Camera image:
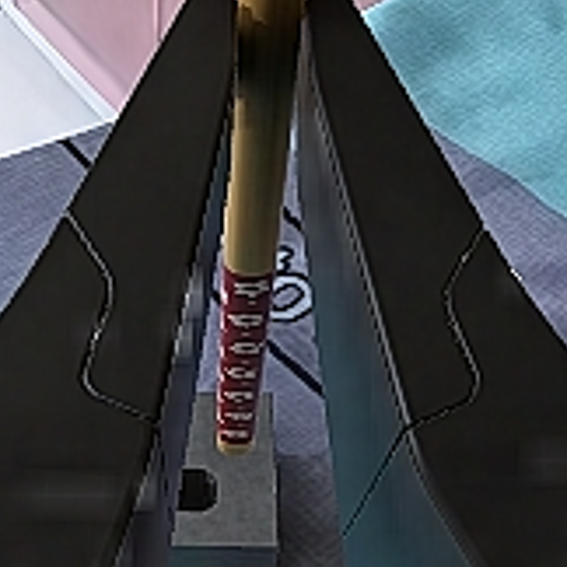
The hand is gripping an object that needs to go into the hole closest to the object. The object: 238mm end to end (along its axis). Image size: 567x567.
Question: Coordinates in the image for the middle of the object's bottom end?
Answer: (235, 440)
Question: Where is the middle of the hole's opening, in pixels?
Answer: (190, 490)
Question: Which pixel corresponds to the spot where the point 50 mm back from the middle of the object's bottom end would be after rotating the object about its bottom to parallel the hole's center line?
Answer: (247, 295)
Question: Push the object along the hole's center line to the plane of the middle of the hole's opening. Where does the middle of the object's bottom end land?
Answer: (232, 482)
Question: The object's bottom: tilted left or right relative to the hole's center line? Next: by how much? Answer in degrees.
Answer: right, 1°
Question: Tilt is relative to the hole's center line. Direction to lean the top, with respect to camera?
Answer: Away from the camera.
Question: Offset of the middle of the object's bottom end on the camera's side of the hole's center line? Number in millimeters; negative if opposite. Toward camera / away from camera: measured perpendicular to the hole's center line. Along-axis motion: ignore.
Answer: -2.5
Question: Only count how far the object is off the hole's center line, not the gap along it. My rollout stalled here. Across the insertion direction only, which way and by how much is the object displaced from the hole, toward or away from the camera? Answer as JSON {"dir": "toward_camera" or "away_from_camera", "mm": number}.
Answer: {"dir": "away_from_camera", "mm": 2.5}
